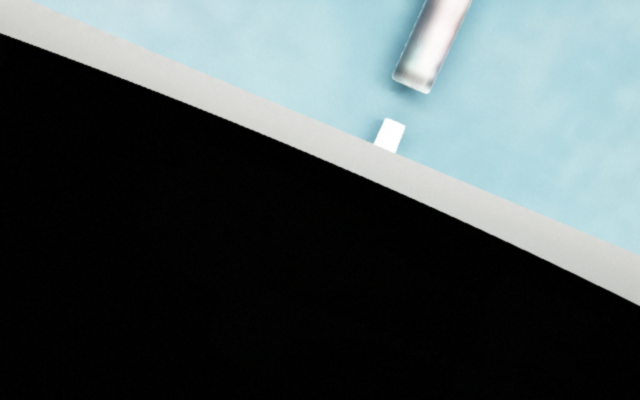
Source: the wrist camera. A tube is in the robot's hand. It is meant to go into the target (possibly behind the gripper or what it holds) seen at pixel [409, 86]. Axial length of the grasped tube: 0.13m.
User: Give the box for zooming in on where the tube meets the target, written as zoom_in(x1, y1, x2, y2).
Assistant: zoom_in(360, 70, 460, 170)
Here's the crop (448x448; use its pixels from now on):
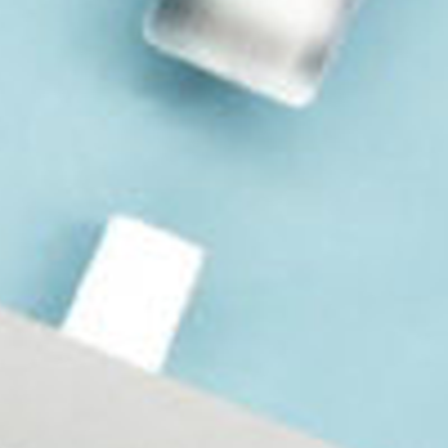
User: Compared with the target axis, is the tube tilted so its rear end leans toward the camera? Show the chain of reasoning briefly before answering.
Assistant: Leading end at (158, 233)
10 mm back along its center line: (95, 383)
If it were straight, that would be at (91, 379)
The difference has a component of 3.3 px toward the camera
At about 2.24 px/mm, that's 3.3 / 2.24 = 1.5 mm
Its rear end leans asin(1.5 / 10) = 9° that way, so its leading end points away from the camera
Answer: Yes
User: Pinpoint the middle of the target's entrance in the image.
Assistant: (221, 73)
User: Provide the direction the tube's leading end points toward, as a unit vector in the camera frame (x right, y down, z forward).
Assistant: [0.38, -0.92, -0.09]
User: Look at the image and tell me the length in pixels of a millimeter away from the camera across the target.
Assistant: 0.5
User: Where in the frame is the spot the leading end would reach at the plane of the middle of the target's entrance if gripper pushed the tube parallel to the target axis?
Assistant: (231, 76)
